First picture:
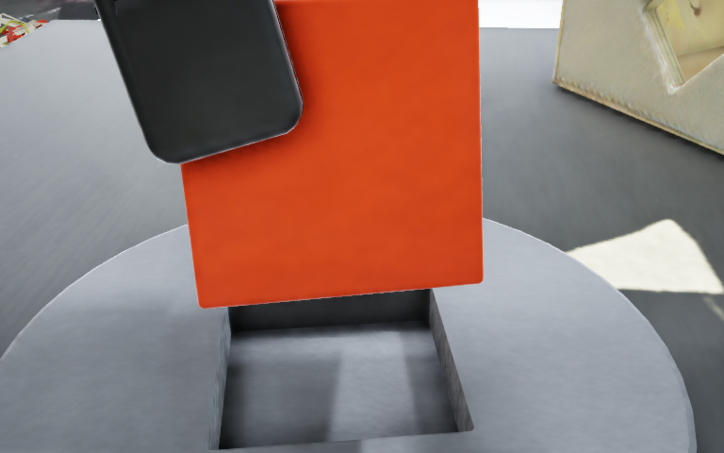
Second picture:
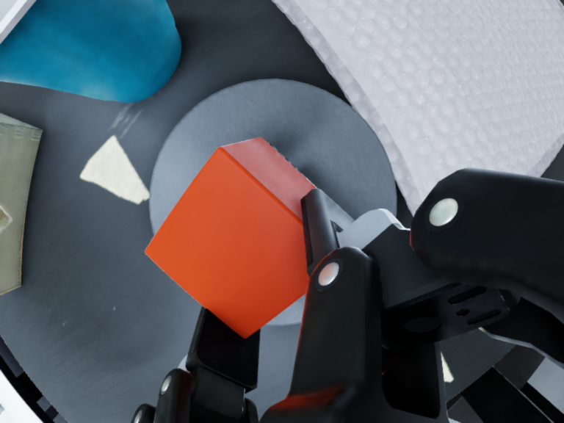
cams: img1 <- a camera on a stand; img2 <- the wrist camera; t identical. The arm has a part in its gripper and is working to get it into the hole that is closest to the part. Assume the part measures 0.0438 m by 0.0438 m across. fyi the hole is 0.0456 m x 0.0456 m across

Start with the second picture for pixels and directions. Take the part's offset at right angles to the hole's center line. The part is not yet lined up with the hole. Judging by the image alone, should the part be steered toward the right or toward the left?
Toward the right

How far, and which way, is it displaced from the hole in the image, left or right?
1 mm left

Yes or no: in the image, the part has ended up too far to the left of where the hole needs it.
Yes

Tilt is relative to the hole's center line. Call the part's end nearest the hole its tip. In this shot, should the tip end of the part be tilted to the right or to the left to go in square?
It should be tilted to the left.

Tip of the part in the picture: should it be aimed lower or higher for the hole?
lower

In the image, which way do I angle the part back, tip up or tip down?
Tip down

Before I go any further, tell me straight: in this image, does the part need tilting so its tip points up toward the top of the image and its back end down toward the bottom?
No
